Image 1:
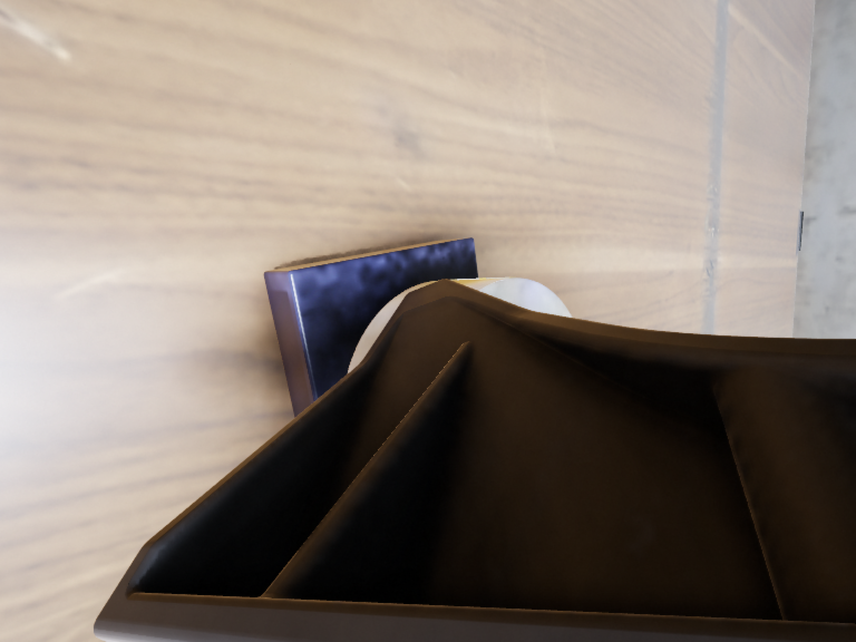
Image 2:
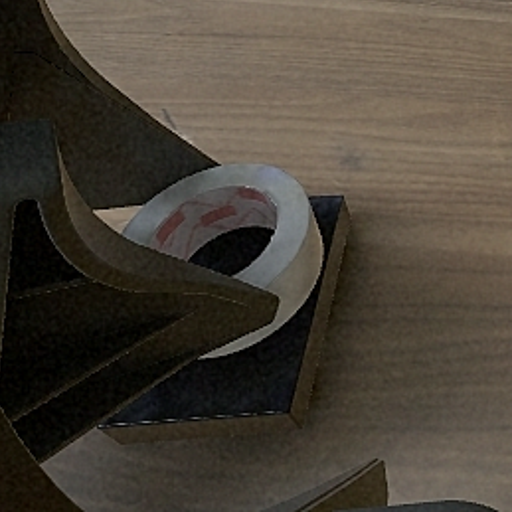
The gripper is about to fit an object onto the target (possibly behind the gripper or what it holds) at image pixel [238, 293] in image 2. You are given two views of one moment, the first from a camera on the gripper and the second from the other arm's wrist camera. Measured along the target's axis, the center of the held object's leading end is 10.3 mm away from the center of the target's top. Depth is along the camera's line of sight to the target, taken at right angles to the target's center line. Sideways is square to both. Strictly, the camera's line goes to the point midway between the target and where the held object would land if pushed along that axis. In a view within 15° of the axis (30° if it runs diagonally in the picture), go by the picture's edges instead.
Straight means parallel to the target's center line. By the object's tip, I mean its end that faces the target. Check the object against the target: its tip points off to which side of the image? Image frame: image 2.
Left
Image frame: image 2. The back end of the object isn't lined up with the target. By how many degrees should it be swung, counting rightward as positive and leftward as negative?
-3°
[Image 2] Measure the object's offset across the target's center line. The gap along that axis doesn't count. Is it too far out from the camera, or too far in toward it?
Too far out from the camera, 2 mm.
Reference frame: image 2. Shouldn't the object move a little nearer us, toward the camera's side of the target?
Yes
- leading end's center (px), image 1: (441, 394)
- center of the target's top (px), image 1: (418, 400)
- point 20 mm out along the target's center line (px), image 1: (463, 415)
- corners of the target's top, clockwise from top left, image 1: (287, 270), (475, 235), (505, 485), (353, 589)
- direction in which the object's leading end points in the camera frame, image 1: [-0.66, -0.04, 0.75]
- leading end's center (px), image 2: (235, 272)
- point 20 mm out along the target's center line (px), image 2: (221, 268)
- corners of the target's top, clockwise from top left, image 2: (199, 200), (344, 193), (289, 414), (92, 429)
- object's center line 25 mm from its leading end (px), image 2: (217, 237)
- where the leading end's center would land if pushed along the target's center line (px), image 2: (244, 284)
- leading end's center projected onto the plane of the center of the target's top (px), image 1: (419, 388)
